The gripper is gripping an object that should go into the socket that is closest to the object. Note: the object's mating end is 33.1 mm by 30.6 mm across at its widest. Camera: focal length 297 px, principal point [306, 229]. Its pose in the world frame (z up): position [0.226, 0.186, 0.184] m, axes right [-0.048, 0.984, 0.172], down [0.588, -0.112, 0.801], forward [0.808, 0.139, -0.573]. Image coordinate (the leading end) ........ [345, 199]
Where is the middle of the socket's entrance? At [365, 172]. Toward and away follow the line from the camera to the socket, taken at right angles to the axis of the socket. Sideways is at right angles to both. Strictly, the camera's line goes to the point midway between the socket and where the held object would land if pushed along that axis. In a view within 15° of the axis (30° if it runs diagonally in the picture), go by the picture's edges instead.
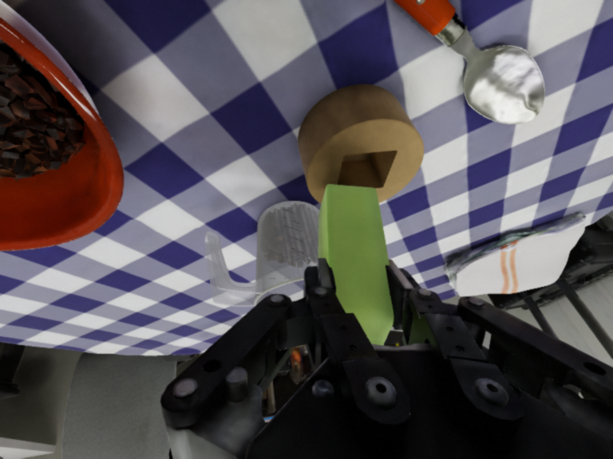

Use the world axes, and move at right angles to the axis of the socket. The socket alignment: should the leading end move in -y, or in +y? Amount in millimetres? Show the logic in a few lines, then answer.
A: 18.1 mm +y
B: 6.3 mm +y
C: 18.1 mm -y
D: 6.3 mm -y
Move right ≈ 18.3 mm, along [-0.41, 0.91, 0.00]
Move away from the camera ≈ 3.6 mm, along [0.91, 0.41, 0.00]
y: 18.3 × 0.91 + 3.6 × 0.41 = 18.1 mm
Final answer: A

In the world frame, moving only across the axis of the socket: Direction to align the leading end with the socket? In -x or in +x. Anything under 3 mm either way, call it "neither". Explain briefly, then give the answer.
Move right ≈ 18.3 mm, along [-0.41, 0.91, 0.00]
Move away from the camera ≈ 3.6 mm, along [0.91, 0.41, 0.00]
x: 18.3 × -0.41 + 3.6 × 0.91 = -4.2 mm
Final answer: -x

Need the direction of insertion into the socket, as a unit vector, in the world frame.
[0.00, 0.00, -1.00]

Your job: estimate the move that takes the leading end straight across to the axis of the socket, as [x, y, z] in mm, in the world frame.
[-4.2, 18.2, 0.0]

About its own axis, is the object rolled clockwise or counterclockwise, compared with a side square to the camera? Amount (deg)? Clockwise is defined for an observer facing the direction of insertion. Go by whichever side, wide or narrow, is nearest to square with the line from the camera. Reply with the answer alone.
clockwise, 17 deg

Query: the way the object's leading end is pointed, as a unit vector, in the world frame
[-0.04, 0.17, -0.98]

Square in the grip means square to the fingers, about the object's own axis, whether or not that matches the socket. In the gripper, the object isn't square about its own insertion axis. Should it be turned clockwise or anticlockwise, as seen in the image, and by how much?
anticlockwise, 5°

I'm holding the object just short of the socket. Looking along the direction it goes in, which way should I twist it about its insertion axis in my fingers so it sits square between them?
Counterclockwise

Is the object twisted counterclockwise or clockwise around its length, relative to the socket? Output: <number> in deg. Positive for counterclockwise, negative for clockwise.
-5

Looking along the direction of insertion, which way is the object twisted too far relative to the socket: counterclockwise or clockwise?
clockwise

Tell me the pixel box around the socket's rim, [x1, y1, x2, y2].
[335, 150, 397, 192]

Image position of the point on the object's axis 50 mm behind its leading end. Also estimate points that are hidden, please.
[352, 266]

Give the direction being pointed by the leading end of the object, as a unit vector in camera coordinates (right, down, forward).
[0.00, -0.83, 0.56]

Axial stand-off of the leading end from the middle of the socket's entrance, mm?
19.2 mm
